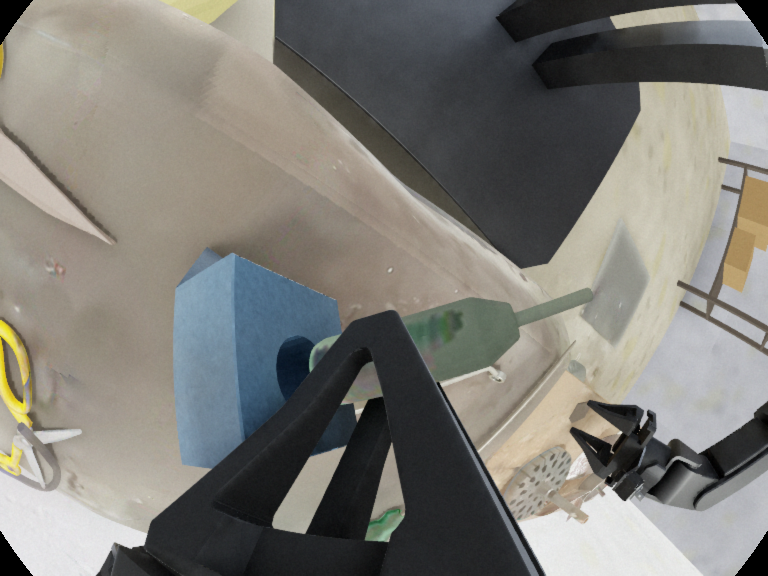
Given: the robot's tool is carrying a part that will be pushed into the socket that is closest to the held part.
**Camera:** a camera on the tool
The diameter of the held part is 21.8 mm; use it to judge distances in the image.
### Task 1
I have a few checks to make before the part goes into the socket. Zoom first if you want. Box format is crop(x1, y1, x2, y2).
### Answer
crop(200, 176, 600, 576)
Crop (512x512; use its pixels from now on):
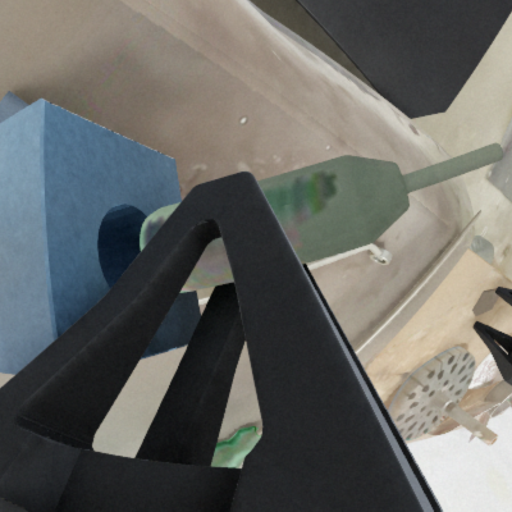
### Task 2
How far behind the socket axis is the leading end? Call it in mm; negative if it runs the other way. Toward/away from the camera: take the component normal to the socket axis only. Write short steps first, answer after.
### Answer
Leading end at (162, 252), socket at (135, 256)
Gap along the axis ≈ 1.7 mm
Pushed straight in, it lands at (157, 253)
Its miss has a component of 22.0 px away from the viewer
Scale that way ≈ 2.36 px/mm
Offset = 22.0 / 2.36 = 9.3 mm
Answer: 9.3
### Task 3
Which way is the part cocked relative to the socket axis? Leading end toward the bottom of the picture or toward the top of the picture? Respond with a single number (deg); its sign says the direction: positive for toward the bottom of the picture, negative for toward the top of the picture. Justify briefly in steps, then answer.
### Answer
Leading end at (162, 252)
50 mm back along its center line: (361, 198)
If it were straight, that would be at (361, 199)
The difference has a component of 1.1 px toward the top of the picture
At about 4.69 px/mm, that's 1.1 / 4.69 = 0.2 mm
Its rear end leans asin(0.2 / 50) = 0° that way
Answer: 0
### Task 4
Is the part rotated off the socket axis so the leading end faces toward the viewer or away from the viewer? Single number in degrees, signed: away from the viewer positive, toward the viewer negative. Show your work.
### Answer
If it were straight, the part would be seen about 57° from end-on
It's seen about 58° from end-on
Its rear end leans 58 - 57 = 1° away from the viewer, so its leading end points toward the viewer
Answer: -1
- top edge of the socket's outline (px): (123, 203)
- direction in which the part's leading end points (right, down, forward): [-0.90, 0.31, 0.30]
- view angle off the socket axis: 53°
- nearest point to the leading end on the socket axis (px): (140, 254)
